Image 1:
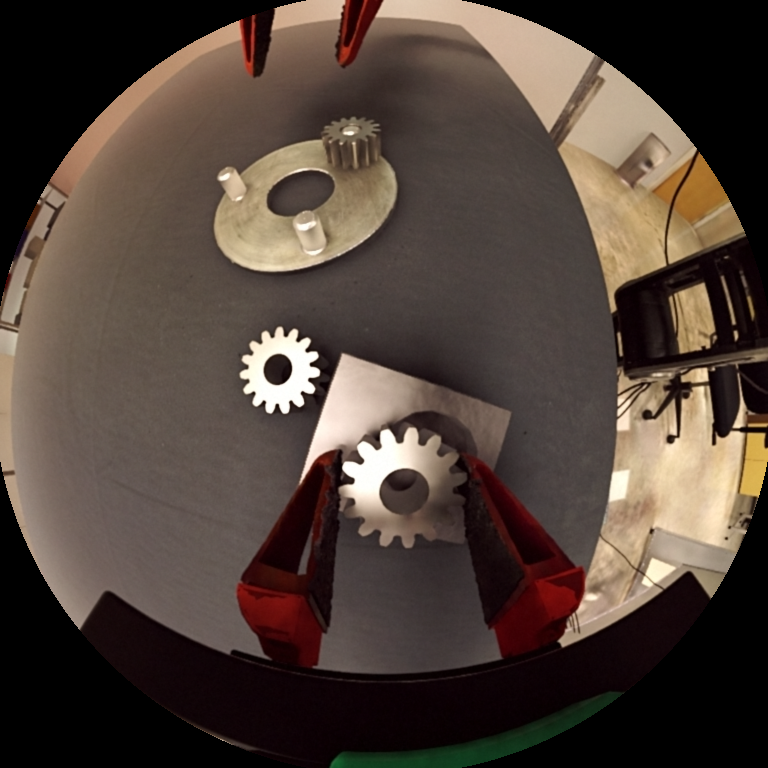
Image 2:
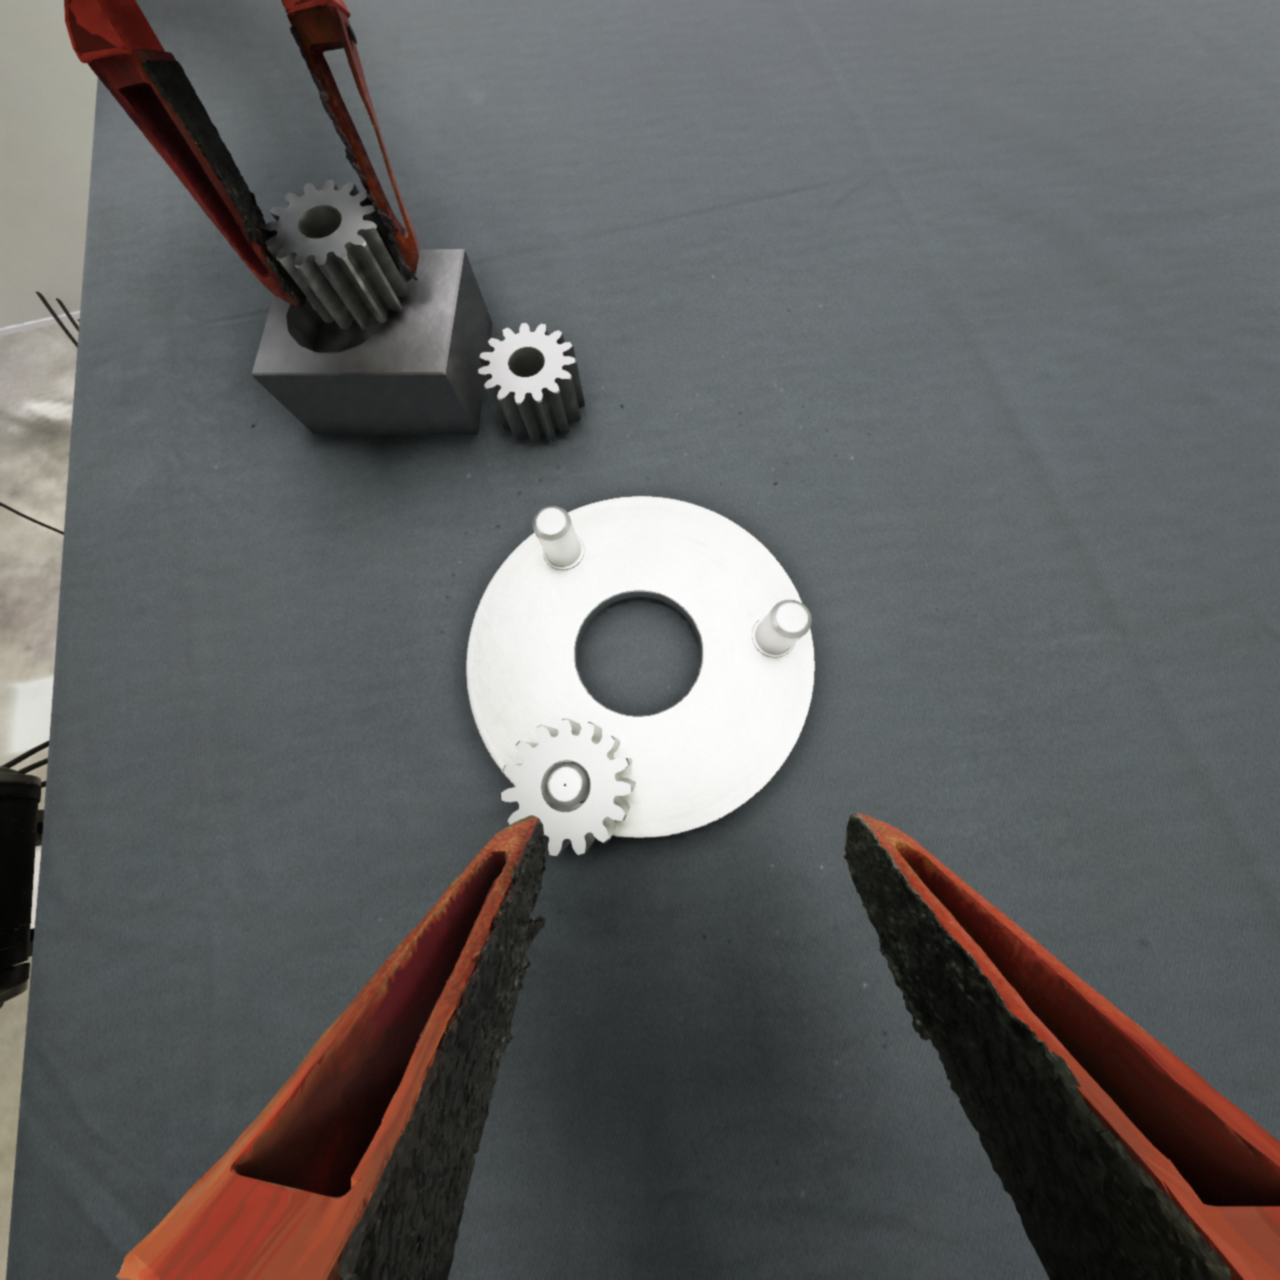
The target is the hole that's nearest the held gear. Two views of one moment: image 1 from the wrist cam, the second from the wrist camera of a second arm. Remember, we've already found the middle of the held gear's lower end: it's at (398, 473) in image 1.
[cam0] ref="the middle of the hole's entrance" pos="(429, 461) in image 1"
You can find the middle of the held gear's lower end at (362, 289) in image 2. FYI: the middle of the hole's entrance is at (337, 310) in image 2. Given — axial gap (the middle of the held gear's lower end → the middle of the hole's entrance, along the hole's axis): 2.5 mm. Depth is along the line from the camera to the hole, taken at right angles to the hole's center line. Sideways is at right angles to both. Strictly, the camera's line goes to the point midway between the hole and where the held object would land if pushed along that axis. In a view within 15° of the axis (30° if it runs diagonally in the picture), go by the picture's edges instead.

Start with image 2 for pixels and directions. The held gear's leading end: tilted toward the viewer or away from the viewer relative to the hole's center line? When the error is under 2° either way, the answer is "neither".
neither
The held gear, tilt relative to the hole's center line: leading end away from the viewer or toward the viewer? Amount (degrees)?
Away, 1°
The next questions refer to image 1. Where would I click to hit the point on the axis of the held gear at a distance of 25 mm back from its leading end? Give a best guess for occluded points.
(404, 491)
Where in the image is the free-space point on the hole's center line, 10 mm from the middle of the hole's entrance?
(433, 466)
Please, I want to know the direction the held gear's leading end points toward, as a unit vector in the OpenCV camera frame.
[-0.01, 0.09, 1.00]
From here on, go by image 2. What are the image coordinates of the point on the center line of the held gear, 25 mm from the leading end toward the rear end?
(320, 222)
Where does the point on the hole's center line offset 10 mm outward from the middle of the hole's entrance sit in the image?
(321, 287)
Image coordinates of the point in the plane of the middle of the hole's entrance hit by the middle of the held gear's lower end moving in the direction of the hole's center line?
(366, 295)
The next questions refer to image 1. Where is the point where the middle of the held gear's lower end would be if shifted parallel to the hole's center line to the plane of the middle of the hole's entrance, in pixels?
(398, 472)
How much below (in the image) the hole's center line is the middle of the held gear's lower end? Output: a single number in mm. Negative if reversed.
4.1
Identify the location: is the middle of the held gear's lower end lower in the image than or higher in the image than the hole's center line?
Lower
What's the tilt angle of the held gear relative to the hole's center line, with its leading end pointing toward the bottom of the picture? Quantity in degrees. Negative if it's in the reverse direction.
1
